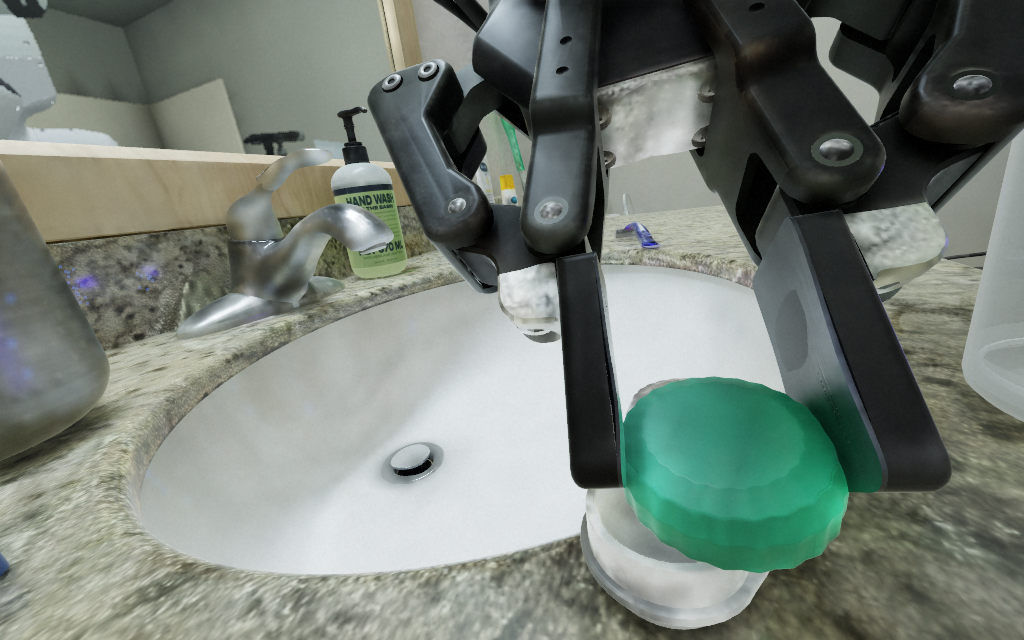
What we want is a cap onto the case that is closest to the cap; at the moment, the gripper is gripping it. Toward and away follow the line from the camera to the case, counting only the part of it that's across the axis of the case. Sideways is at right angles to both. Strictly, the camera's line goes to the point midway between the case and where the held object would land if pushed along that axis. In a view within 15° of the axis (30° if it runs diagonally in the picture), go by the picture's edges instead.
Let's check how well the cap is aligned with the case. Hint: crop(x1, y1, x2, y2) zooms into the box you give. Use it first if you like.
crop(500, 120, 1020, 640)
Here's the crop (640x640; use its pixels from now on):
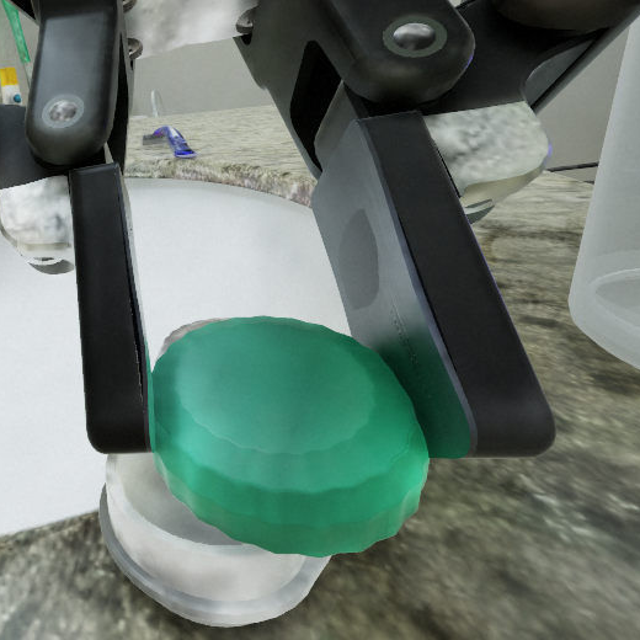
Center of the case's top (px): (200, 470)
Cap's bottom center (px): (269, 435)
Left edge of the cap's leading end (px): (148, 422)
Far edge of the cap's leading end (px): (262, 353)
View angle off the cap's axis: 40°
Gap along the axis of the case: 7 mm
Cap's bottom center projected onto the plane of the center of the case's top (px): (268, 476)

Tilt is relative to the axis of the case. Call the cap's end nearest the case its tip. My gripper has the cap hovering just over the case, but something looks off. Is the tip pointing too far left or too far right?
Too far right.

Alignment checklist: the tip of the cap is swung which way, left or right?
right

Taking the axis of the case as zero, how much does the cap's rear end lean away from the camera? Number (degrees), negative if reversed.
-12

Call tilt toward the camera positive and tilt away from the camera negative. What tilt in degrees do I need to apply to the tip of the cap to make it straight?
+12°
